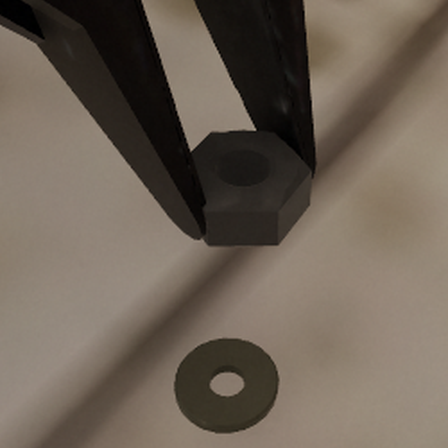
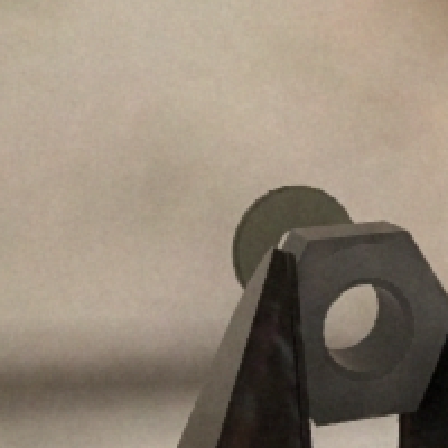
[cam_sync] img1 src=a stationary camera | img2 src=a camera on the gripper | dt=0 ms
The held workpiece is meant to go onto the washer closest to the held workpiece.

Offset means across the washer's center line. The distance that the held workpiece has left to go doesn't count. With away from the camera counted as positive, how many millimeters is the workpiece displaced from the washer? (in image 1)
7.0 mm

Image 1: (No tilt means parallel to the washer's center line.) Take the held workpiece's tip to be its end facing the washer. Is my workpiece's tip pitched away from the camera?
No.

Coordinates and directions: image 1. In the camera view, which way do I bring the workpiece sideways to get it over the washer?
To the left

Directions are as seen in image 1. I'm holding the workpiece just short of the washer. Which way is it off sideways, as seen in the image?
Right.

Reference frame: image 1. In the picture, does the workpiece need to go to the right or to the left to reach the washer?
It needs to go to the left.
